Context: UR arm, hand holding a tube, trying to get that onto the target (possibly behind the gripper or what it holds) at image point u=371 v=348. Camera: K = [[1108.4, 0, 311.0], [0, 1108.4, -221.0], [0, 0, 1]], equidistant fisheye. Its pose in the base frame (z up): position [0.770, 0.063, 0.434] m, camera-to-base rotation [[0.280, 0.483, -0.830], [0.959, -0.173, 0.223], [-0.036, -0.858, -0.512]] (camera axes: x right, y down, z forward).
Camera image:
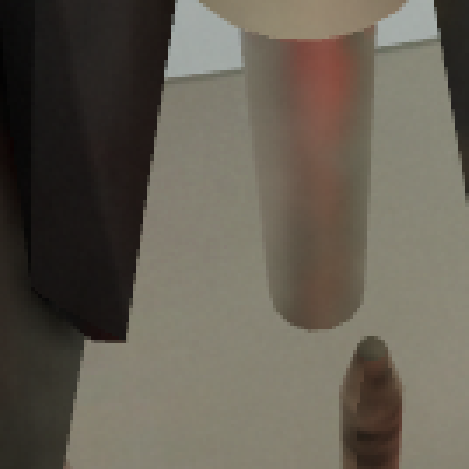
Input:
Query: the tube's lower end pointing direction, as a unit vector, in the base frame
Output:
[-0.13, 0.02, -0.99]
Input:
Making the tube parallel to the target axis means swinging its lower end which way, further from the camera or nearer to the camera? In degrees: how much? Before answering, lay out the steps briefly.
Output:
If it were straight, the tube would be seen about 33° from end-on
It's seen about 25° from end-on
Its tail end leans 33 - 25 = 8° nearer to the camera, so its lower end points further from the camera
Answer: nearer, 8°
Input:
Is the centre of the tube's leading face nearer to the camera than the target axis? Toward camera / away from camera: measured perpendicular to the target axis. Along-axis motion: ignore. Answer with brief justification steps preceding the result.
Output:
Lower end at (317, 288), target at (371, 348)
Gap along the axis ≈ 9.7 mm
Pushed straight on, it lands at (319, 326)
Its miss has a component of 23.7 px further from the camera
Scale that way ≈ 6.29 px/mm
Offset = 23.7 / 6.29 = 3.8 mm
Answer: no
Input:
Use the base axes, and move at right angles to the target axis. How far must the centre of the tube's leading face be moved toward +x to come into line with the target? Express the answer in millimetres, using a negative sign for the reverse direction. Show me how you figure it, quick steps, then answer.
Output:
Move to the right ≈ 6.8 mm, along [0.28, 0.96, 0.00]
Move further from the camera ≈ -3.8 mm, along [-0.96, 0.28, 0.00]
x: 6.8 × 0.28 + -3.8 × -0.96 = 5.6 mm
Answer: 5.6
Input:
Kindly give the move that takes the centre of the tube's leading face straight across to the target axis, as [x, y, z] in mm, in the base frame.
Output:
[5.5, 5.5, 0.0]
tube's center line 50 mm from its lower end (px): (309, 55)
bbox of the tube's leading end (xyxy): [269, 247, 365, 330]
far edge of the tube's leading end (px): (316, 246)
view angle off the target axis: 30°
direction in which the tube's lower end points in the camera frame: [0.02, 0.78, 0.62]
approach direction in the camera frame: [0.04, 0.86, 0.51]
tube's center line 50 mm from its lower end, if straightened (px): (300, 2)
